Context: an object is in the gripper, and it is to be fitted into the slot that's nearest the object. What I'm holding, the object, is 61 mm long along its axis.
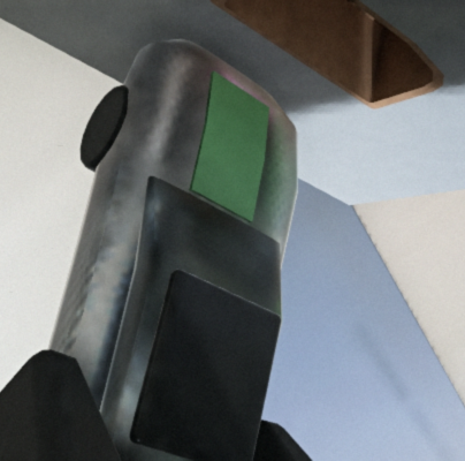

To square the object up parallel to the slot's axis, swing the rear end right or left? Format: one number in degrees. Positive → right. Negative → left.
1
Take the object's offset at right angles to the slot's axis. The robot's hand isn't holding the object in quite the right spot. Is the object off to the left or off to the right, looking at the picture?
It's off to the left.
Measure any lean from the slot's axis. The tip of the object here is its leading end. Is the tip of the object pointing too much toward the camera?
No
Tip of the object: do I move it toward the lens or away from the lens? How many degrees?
Toward the lens, 4°
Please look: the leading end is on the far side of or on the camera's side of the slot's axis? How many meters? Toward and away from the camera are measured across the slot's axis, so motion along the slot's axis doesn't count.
Far side, 0.0032 m
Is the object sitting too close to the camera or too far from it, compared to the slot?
Too far
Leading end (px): (225, 72)
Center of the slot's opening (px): (340, 42)
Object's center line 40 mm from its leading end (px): (136, 428)
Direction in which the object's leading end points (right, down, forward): [0.22, -0.92, 0.33]
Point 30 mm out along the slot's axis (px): (290, 306)
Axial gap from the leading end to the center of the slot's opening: 0.0048 m
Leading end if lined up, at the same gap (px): (333, 81)
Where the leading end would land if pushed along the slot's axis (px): (233, 35)
